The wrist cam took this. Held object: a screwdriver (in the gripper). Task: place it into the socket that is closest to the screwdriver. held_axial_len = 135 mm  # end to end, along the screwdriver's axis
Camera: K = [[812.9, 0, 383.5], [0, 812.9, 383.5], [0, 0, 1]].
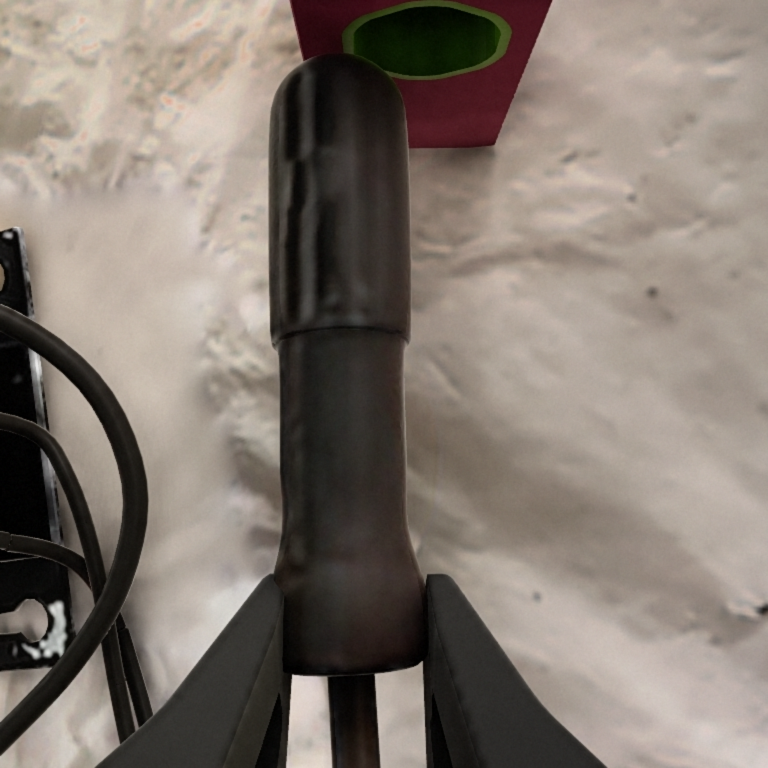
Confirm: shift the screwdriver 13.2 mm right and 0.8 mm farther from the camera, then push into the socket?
No. Swing the screwdriver's tail end 9 deg farther from the camera, pivoting on its leading end. Then make that move, and push it straight in.
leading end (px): (337, 71)
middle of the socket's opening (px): (425, 44)
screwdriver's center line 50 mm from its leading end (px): (347, 401)
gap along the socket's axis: 4.3 mm
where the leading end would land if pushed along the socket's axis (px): (337, 42)
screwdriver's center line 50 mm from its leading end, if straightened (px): (341, 407)
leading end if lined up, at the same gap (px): (426, 72)
